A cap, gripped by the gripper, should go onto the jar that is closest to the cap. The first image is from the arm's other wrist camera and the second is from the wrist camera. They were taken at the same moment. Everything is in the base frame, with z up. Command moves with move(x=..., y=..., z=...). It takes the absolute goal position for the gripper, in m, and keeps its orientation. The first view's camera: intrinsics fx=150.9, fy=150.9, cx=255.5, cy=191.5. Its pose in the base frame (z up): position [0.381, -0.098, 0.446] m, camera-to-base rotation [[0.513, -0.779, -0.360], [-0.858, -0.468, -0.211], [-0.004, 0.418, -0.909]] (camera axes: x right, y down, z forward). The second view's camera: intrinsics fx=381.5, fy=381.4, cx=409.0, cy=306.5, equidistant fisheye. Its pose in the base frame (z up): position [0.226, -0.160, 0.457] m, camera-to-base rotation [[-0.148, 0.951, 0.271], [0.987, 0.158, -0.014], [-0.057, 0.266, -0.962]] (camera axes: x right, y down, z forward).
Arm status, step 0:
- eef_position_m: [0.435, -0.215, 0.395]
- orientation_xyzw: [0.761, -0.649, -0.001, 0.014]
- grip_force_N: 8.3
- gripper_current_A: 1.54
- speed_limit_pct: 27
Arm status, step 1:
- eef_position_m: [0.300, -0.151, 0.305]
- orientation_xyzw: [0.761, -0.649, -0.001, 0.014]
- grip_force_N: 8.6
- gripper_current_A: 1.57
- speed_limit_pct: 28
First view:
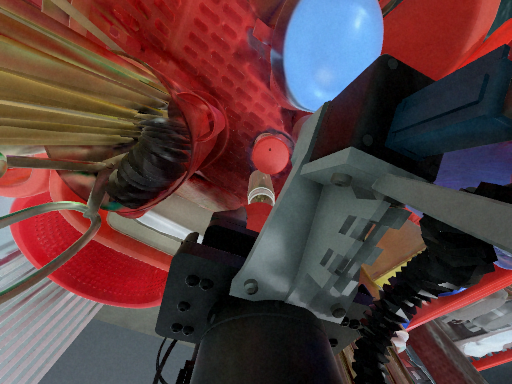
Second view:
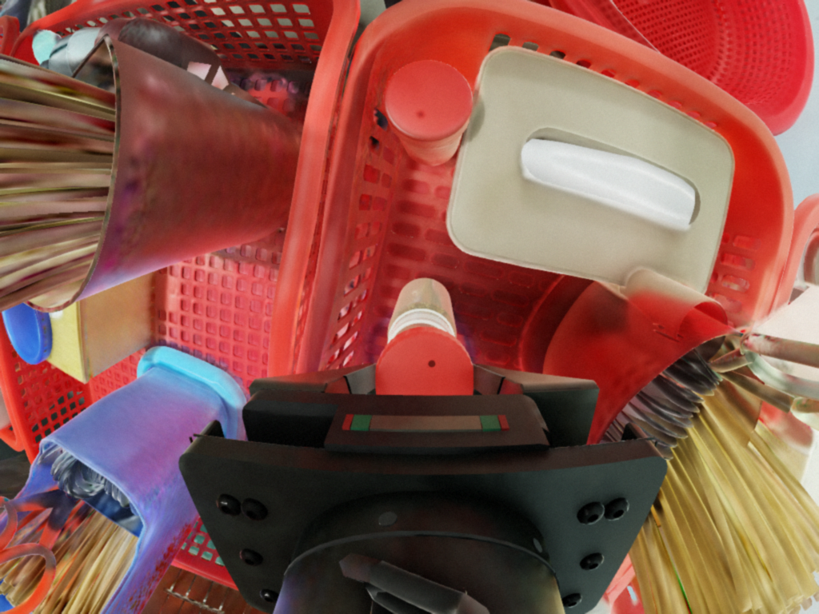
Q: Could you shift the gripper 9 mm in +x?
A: move(x=0.309, y=-0.151, z=0.305)
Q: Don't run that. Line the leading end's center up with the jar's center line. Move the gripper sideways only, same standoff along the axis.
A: move(x=0.301, y=-0.153, z=0.305)
